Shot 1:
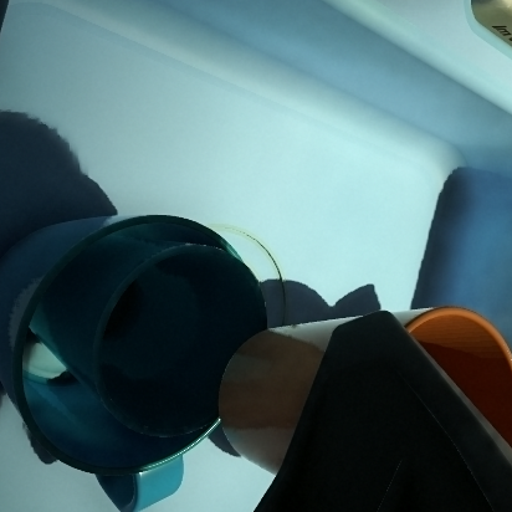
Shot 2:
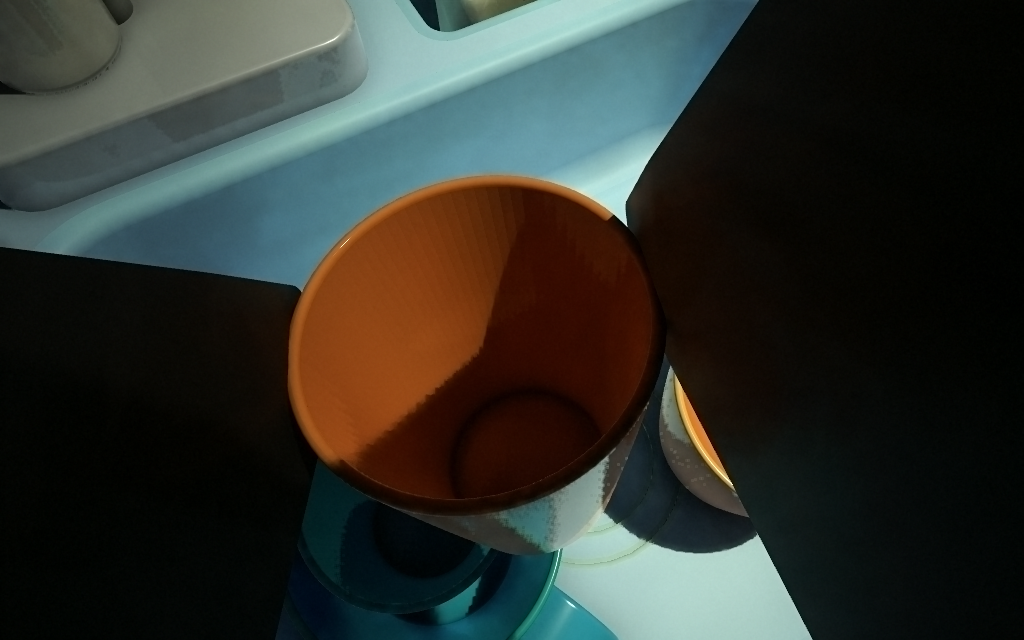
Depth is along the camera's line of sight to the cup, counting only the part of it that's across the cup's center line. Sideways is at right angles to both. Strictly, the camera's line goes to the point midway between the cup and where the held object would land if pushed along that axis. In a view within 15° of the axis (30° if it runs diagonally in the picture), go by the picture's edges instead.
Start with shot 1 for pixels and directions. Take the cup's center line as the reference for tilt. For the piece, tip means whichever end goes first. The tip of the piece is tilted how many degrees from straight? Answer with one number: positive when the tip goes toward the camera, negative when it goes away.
-8.8°
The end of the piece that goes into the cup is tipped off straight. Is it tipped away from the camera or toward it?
away
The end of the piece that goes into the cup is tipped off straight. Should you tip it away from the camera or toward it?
toward
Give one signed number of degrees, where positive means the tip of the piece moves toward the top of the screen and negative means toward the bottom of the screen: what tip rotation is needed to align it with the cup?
9.2
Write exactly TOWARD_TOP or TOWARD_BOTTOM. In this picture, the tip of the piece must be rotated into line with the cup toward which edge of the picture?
TOWARD_TOP
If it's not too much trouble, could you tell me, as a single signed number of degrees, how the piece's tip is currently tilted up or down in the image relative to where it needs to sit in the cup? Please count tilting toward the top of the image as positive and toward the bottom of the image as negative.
-9.2°
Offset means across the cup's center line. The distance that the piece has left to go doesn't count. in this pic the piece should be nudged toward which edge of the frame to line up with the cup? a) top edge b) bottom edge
a
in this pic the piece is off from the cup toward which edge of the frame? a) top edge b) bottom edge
b
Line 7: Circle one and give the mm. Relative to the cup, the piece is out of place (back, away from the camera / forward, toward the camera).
Back, away from the camera, 23.0 mm
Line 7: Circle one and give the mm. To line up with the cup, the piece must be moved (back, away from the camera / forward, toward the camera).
Forward, toward the camera, 23.0 mm
